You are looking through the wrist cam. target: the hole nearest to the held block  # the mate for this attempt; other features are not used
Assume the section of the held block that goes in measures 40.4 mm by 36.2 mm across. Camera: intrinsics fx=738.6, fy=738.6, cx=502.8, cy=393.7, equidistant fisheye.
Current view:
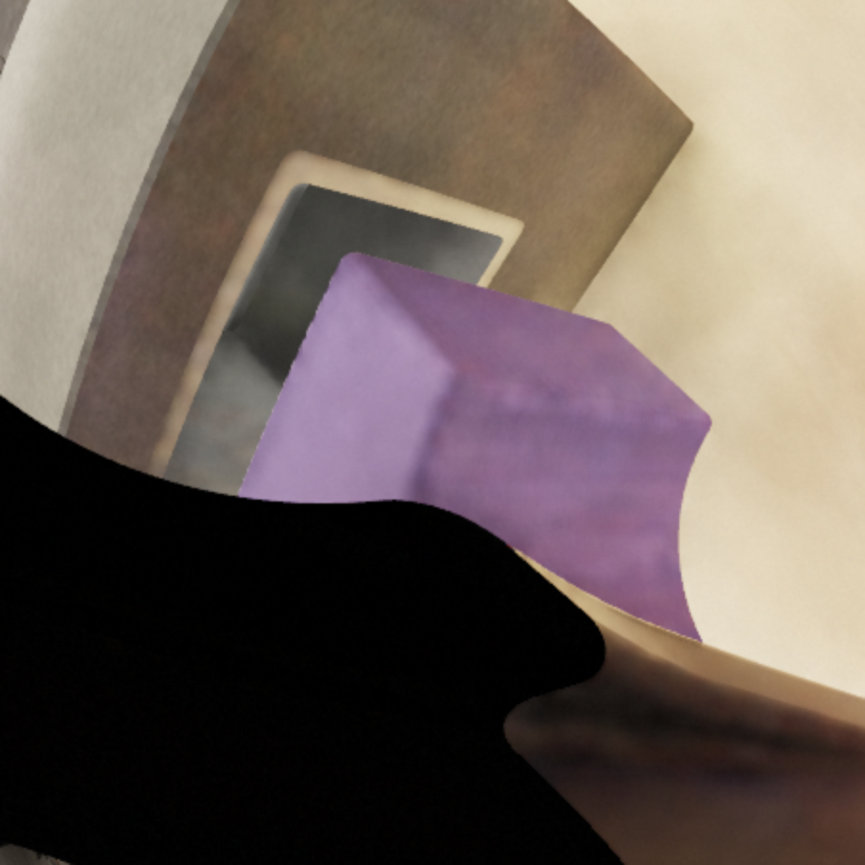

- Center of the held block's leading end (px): (409, 444)
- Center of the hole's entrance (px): (334, 364)
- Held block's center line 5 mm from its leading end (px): (430, 475)
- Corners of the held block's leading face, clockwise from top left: (342, 243), (610, 319), (452, 564), (201, 574)
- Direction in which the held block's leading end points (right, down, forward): [-0.52, -0.60, 0.61]
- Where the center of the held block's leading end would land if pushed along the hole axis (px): (328, 360)
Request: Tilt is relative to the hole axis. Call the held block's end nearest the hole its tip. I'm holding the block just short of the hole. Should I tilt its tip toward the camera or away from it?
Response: Toward the camera.
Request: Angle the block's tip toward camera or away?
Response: toward
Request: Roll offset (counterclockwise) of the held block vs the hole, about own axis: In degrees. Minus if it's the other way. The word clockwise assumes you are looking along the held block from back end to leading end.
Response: 3
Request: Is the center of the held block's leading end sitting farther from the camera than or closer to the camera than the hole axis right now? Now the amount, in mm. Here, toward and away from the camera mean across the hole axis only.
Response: 1.5 mm closer
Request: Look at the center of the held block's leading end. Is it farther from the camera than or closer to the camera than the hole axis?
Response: Closer
